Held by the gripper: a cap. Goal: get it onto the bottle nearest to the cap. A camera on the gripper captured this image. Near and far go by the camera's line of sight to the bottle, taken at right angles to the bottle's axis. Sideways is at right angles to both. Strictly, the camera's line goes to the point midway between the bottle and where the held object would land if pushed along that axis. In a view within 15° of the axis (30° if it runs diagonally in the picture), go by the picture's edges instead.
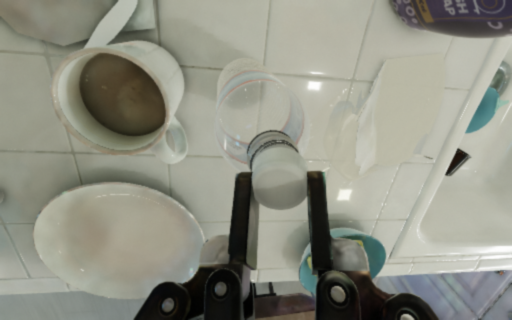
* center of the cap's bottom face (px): (279, 171)
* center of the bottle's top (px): (277, 168)
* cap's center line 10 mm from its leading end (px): (279, 184)
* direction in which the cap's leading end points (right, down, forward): [0.11, -0.53, 0.84]
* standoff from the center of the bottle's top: 5.2 mm
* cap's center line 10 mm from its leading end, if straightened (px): (284, 183)

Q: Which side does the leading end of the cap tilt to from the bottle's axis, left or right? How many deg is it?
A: 14° right
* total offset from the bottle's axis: 1.5 mm
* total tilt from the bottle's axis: 14°
